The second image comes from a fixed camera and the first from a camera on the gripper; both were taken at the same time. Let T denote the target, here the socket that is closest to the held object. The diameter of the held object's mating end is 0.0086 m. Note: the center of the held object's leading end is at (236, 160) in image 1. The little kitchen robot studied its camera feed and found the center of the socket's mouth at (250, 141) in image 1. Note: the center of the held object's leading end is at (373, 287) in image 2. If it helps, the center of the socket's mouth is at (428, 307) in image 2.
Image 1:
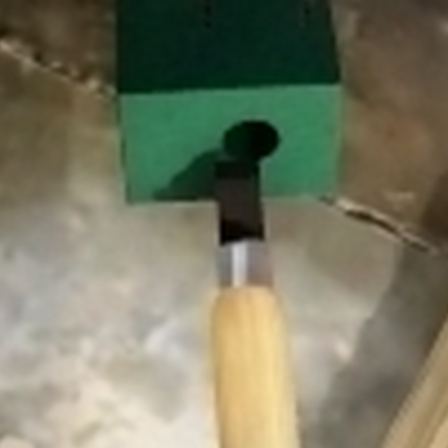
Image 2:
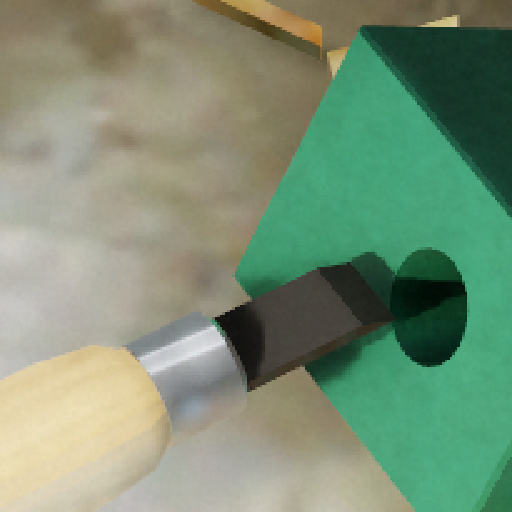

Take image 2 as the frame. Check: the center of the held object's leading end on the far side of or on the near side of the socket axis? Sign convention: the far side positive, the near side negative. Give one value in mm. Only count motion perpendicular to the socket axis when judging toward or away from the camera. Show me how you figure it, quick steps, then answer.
Image 2: leading end at (373, 287), socket at (428, 307)
Image 1: leading end at (236, 160), socket at (250, 141)
Let g be the gap along the axis, d the offset away from image 2's camera, and s the offset downward in image 2
s ≈ -1.6 mm
In image 2 it looks 4.3 mm out along the axis: 0.76 g + 0.65 d = 4.3
In image 1 it looks -2.6 mm across the axis (right is positive): -0.8 d + 0.6 s = -2.6
Solving: g = 3.9 mm, d = 2.0 mm
So: 2.0
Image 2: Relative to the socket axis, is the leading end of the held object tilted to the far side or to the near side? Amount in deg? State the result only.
near side, 21 degrees
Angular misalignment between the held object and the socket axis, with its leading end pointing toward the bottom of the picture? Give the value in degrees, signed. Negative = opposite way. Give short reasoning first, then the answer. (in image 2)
Leading end at (373, 287)
30 mm back along its center line: (38, 453)
If it were straight, that would be at (66, 293)
The difference has a component of 161.8 px toward the bottom of the picture
At about 13.26 px/mm, that's 161.8 / 13.26 = 12.2 mm
Its rear end leans asin(12.2 / 30) = 24° that way, so its leading end points toward the top of the picture
So: -24
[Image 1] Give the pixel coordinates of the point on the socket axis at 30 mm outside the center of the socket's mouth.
(264, 288)
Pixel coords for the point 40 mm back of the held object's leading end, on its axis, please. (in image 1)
(256, 415)
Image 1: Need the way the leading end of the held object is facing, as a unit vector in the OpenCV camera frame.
[-0.08, -0.99, 0.10]
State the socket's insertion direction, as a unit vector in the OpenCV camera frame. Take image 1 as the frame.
[-0.07, -0.79, 0.61]
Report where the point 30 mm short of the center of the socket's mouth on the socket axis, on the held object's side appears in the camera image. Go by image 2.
(124, 313)
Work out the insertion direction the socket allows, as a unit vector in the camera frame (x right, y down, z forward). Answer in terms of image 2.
[0.71, -0.06, 0.70]
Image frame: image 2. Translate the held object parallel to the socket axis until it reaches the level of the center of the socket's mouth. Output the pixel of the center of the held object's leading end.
(411, 287)
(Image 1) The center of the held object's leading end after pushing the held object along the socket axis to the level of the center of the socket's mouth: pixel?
(234, 142)
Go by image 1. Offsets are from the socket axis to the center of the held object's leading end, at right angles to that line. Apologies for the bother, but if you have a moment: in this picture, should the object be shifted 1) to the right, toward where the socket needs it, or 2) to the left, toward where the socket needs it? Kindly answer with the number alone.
1
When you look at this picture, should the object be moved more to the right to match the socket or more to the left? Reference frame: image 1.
right
